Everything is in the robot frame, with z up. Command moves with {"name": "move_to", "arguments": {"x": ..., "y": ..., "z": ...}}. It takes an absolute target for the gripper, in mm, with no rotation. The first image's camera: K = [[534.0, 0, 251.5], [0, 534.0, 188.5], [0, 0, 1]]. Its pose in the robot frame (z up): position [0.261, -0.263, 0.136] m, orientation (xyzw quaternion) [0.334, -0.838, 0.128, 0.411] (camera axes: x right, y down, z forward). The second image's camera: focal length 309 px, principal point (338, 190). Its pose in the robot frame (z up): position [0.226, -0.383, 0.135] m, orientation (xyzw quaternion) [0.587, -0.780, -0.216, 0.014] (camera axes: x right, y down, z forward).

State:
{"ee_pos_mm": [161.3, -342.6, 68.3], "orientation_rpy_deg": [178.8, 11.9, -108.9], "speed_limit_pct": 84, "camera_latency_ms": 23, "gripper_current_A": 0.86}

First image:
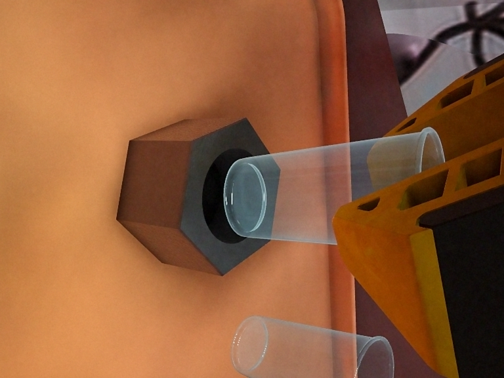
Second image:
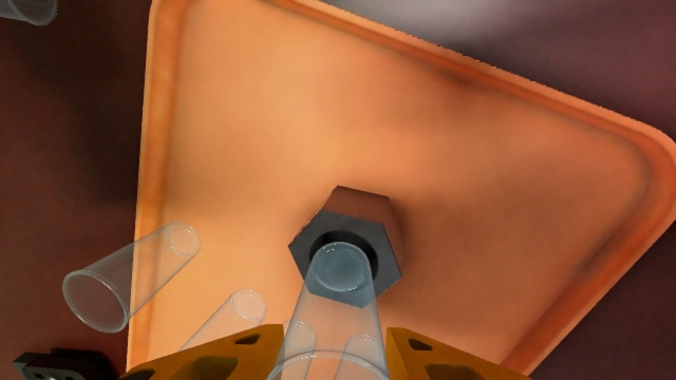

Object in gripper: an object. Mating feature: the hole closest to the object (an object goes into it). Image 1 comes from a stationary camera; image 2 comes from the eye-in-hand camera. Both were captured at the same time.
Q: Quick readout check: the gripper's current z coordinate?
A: 68.3
